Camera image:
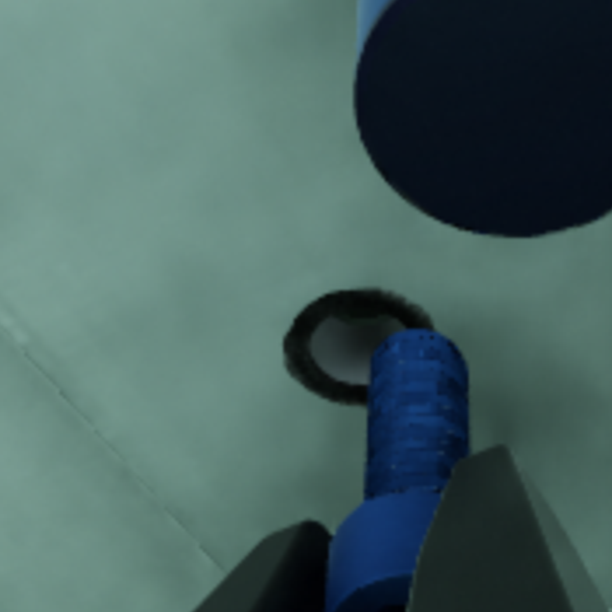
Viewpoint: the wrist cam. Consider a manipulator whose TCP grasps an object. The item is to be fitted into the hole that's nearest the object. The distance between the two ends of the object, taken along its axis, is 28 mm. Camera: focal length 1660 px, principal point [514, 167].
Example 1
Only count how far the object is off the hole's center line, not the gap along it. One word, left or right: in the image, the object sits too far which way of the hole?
right
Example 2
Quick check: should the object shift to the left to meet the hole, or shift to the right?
It should shift to the left.
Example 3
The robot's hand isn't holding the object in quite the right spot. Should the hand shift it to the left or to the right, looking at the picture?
It should shift it to the left.
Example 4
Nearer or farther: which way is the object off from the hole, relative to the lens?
Nearer
